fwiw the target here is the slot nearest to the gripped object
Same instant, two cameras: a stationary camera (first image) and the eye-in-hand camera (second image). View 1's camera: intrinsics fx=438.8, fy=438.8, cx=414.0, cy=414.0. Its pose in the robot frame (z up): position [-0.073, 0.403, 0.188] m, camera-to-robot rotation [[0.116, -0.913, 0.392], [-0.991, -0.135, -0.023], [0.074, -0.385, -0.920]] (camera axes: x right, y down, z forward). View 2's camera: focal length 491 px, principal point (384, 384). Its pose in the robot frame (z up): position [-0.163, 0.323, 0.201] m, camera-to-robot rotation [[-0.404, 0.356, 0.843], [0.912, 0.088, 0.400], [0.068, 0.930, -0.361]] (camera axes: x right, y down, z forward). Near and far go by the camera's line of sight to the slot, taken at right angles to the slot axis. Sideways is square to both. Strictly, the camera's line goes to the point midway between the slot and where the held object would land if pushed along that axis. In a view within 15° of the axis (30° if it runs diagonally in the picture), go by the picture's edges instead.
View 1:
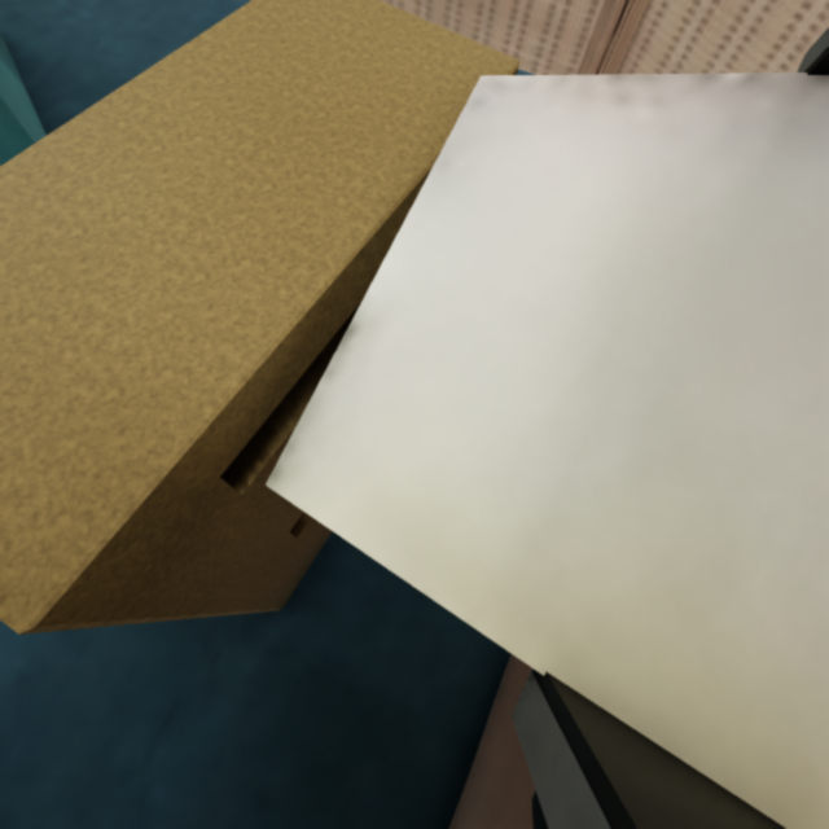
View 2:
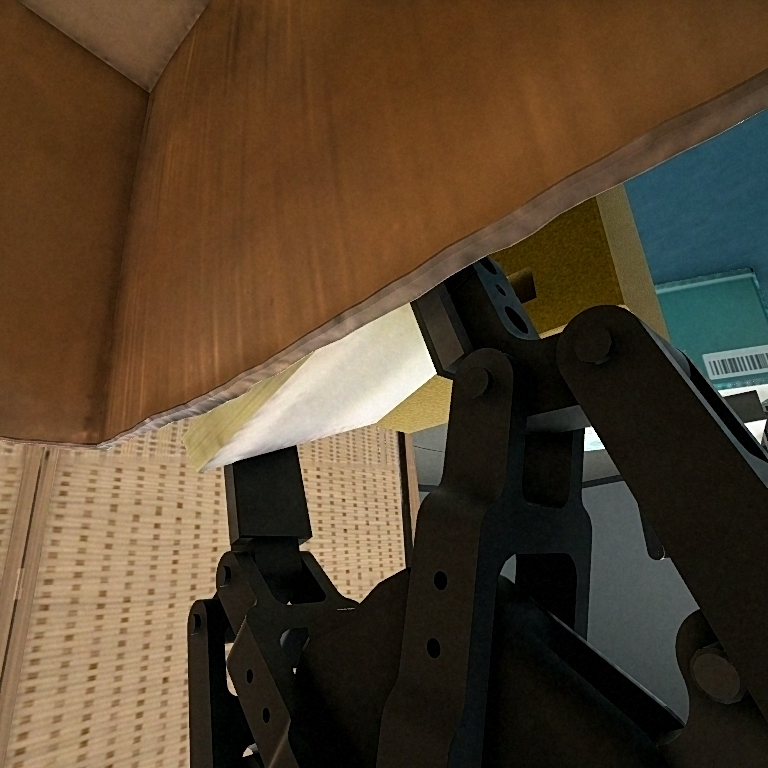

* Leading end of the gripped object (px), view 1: (393, 288)
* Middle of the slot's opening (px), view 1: (355, 329)
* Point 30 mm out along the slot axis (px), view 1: (490, 403)
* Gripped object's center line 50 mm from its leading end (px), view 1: (755, 391)
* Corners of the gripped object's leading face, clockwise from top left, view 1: (480, 74), (494, 133), (309, 494), (264, 485)
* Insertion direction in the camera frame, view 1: [-0.86, -0.49, 0.14]
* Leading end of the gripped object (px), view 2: (432, 357)
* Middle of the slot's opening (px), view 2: (442, 322)
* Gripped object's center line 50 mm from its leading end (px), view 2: (337, 366)
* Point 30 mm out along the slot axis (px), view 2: (388, 293)
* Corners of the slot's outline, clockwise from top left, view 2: (370, 340), (530, 265), (537, 297), (371, 367)
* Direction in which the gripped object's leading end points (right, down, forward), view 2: [0.59, -0.09, 0.80]
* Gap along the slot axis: 0.0073 m
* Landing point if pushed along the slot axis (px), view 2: (444, 362)
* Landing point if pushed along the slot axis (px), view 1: (355, 268)
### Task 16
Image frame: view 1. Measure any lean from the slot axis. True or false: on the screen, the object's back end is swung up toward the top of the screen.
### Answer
True
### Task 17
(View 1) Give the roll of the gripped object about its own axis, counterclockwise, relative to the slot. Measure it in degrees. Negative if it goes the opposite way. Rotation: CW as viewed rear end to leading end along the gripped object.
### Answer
18
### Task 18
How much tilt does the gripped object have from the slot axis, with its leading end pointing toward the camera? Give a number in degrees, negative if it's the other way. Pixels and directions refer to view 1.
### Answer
-18
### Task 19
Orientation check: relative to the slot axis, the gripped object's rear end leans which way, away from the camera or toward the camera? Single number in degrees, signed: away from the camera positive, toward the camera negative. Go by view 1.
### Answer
-18
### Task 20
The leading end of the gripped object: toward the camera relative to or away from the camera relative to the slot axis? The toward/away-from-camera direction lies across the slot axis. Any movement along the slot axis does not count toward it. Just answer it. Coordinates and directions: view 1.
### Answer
Toward
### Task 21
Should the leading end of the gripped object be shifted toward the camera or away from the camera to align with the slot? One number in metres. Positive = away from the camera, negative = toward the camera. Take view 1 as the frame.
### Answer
0.0133
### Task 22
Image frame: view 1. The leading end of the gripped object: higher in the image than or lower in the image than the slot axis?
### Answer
Higher
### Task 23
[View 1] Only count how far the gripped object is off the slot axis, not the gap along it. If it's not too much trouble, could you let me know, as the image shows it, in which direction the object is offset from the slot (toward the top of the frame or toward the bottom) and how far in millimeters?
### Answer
Toward the top of the frame, 9.4 mm
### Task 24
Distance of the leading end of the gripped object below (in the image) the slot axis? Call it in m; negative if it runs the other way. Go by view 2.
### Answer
0.0130
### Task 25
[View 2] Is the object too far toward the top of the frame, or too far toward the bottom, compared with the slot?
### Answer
Too far toward the bottom
